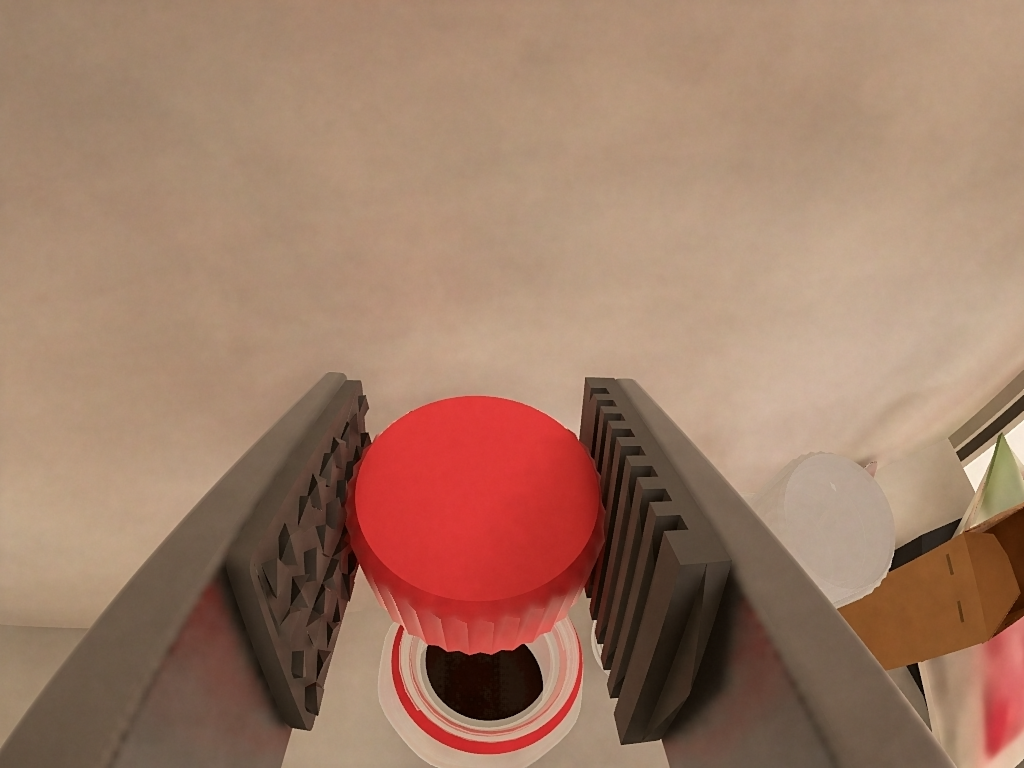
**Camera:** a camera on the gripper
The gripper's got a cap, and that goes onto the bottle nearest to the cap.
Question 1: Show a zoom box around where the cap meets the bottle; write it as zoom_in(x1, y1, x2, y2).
zoom_in(200, 158, 810, 768)
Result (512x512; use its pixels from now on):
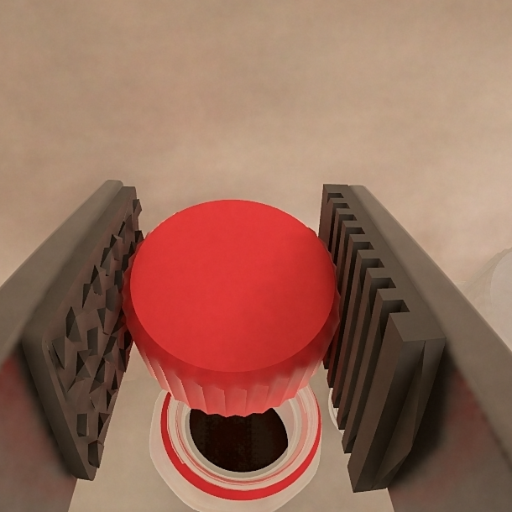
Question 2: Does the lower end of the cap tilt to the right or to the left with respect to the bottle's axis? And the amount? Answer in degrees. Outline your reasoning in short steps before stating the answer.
Lower end at (232, 329)
10 mm back along its center line: (232, 298)
If it were straight, that would be at (233, 309)
The difference has a component of 1.2 px to the left
At about 7.06 px/mm, that's 1.2 / 7.06 = 0.2 mm
Its top leans asin(0.2 / 10) = 1° that way, so its lower end points to the right
Final answer: right, 1 degree
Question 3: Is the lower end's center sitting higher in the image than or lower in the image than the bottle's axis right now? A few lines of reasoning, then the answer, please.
Lower end at (232, 329), bottle at (243, 417)
Gap along the axis ≈ 6.9 mm
Pushed straight on, it lands at (232, 340)
Its miss has a component of 76.9 px toward the top of the picture
Scale that way ≈ 5.59 px/mm
Offset = 76.9 / 5.59 = 13.8 mm
Final answer: higher
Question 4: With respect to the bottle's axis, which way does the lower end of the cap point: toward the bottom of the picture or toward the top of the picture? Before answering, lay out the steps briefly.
Lower end at (232, 329)
10 mm back along its center line: (232, 298)
If it were straight, that would be at (233, 309)
The difference has a component of 10.5 px toward the top of the picture
At about 6.56 px/mm, that's 10.5 / 6.56 = 1.6 mm
Its top leans asin(1.6 / 10) = 9° that way, so its lower end points toward the bottom of the picture
Final answer: down
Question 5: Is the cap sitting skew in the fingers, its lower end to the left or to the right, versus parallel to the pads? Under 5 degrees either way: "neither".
neither
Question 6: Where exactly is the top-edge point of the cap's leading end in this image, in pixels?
(235, 253)
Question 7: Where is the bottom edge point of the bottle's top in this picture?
(243, 490)
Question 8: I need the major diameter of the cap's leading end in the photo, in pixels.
186 px
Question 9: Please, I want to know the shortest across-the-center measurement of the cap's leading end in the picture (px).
165 px
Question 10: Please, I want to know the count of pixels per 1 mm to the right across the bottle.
6.0
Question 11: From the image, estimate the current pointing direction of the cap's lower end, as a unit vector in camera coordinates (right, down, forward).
[-0.06, 0.70, 0.71]
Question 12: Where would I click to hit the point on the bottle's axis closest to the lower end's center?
(245, 413)
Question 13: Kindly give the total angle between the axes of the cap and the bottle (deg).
9 degrees
